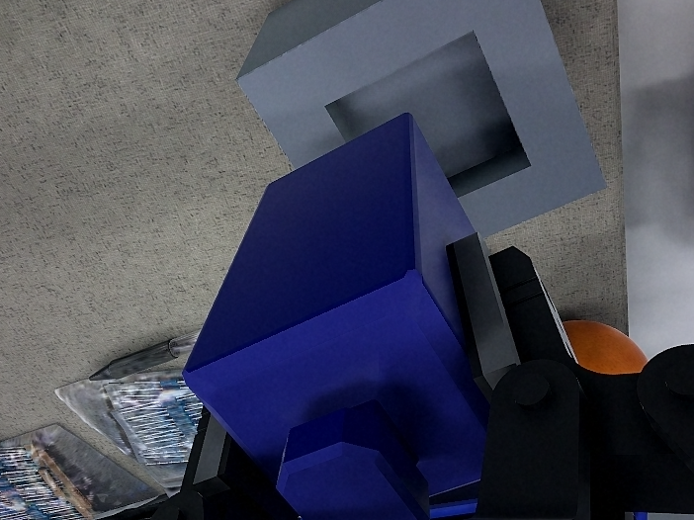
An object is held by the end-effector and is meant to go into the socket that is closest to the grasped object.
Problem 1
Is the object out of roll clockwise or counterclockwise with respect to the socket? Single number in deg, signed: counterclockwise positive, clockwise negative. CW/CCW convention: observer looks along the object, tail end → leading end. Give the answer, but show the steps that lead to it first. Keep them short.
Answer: Across its leading end, its midline runs from (307, 247) to (447, 179)
Matched to the socket, that would run from (306, 245) to (448, 181)
So it's rolled about 2° counterclockwise
Answer: 2
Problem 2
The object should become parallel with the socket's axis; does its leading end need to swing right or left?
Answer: Left
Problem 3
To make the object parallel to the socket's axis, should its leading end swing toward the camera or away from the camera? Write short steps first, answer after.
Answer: If it were straight, the object would be seen about 32° from end-on
It's seen about 27° from end-on
Its tail end leans 32 - 27 = 5° toward the camera, so its leading end points away from the camera
Answer: Toward
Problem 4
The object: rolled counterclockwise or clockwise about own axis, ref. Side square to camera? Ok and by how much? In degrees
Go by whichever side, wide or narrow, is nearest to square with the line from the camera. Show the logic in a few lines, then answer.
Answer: Across its leading end, its midline runs from (307, 247) to (447, 179)
Square to the camera, that would run from (295, 208) to (455, 220)
So it's rolled about 33° counterclockwise
Answer: 33° counterclockwise
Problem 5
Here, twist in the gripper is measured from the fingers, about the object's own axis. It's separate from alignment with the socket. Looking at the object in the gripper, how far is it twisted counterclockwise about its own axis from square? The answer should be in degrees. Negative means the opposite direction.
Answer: 0
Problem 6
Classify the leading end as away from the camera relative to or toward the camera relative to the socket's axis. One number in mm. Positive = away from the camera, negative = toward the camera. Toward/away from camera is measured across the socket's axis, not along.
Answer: 5.5
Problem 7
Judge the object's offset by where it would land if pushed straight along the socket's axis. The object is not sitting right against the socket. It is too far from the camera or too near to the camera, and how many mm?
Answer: Too far from the camera, by 5.5 mm.
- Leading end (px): (375, 214)
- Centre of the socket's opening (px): (430, 136)
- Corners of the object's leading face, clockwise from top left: (264, 184), (409, 108), (482, 243), (346, 304)
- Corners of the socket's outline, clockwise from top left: (323, 105), (473, 29), (532, 166), (394, 225)
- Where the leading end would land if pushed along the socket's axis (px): (374, 158)
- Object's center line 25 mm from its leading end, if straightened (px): (376, 268)
